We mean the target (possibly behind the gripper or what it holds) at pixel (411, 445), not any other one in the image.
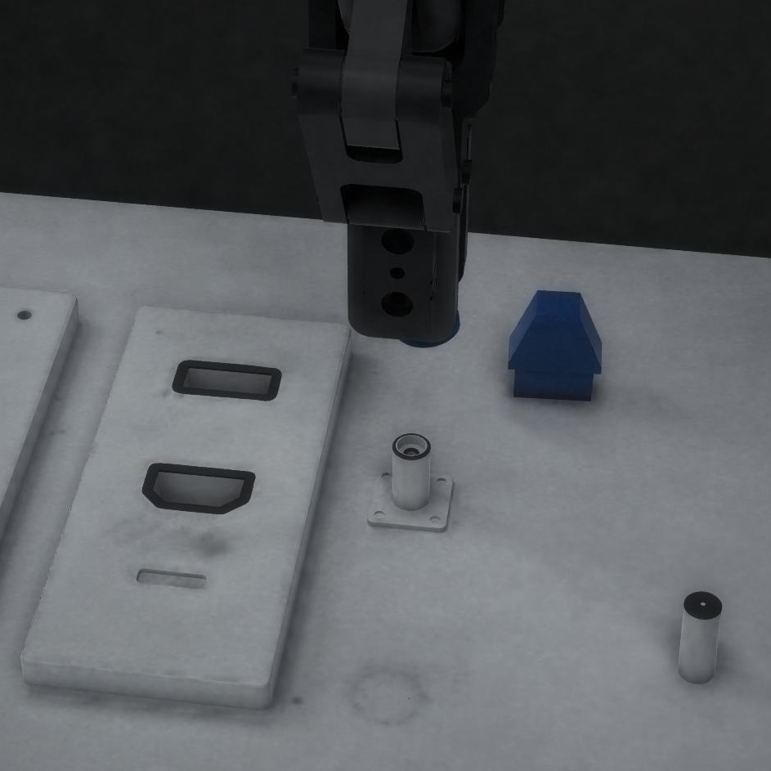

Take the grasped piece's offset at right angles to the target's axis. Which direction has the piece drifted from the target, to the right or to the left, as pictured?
It has drifted to the right.

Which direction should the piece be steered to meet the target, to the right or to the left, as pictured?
It should be steered to the left.

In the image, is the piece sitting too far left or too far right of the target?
Right

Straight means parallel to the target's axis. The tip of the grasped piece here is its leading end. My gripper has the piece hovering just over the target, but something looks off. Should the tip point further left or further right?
Further left.

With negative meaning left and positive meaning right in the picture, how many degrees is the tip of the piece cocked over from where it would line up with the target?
8°

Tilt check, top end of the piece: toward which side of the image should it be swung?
Right

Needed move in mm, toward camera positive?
8.1 mm

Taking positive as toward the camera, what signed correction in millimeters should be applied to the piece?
+8.1 mm
